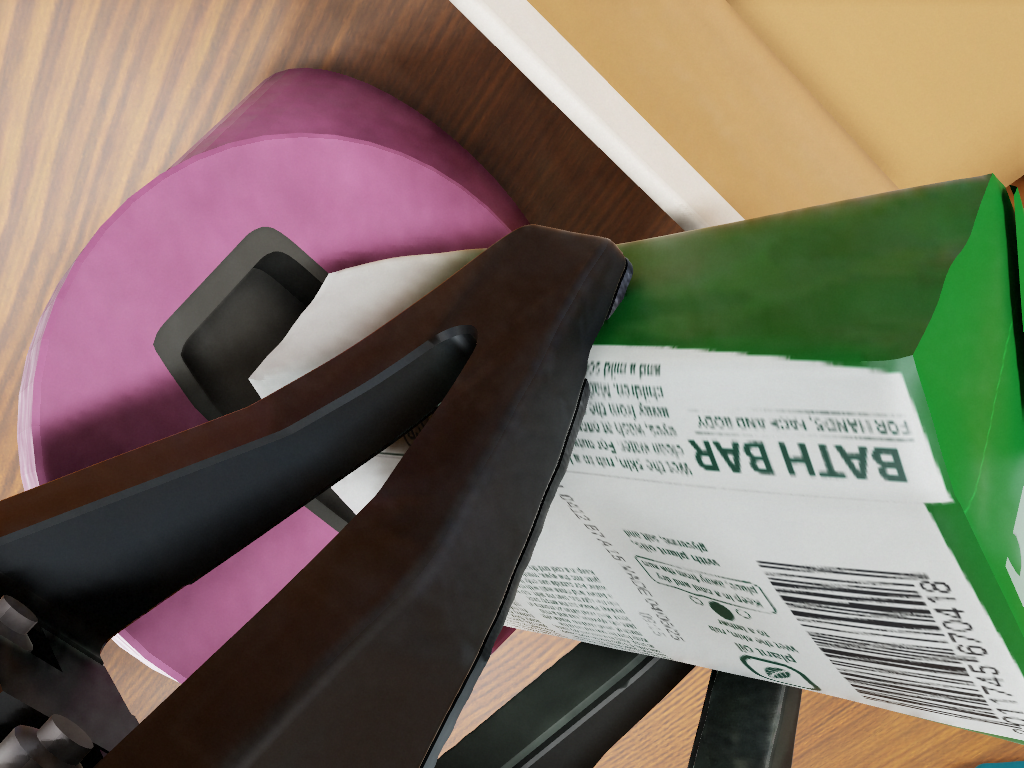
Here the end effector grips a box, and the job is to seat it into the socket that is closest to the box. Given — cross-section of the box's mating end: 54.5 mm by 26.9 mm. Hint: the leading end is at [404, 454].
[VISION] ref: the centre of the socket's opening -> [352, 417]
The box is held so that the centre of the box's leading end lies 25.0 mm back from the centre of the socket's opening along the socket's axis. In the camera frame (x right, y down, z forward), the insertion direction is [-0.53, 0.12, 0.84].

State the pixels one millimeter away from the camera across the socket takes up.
5.6

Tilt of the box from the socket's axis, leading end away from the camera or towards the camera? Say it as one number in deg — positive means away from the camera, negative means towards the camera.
-12.8

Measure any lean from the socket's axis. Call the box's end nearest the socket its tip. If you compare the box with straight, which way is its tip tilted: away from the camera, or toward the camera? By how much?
Toward the camera, 12.8 degrees

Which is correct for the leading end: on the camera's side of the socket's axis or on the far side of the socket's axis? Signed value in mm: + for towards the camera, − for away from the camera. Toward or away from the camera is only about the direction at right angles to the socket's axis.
4.0

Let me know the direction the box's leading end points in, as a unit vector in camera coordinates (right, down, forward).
[-0.72, 0.01, 0.70]

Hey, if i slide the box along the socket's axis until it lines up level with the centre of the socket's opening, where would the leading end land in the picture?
[337, 464]

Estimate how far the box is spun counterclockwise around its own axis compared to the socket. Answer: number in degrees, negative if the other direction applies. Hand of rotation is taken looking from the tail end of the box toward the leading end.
-0.4

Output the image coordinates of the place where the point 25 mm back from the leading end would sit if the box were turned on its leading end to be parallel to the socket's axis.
[493, 441]

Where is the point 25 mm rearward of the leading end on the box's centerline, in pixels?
[531, 462]
